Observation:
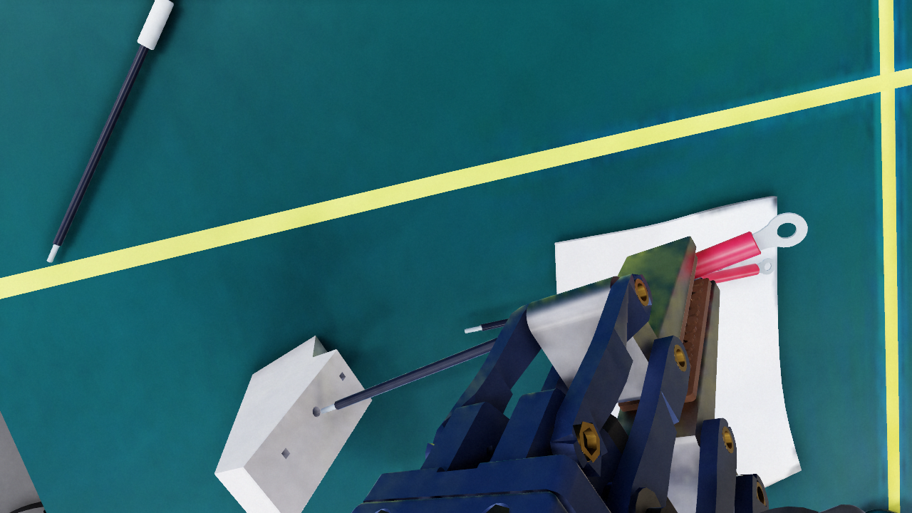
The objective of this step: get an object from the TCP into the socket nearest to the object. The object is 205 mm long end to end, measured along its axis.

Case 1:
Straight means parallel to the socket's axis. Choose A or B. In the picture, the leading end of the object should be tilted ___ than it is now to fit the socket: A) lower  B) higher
B
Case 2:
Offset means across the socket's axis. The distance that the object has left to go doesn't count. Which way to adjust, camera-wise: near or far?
Near.
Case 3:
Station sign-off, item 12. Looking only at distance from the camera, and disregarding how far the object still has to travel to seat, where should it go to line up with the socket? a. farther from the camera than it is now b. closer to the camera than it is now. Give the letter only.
b
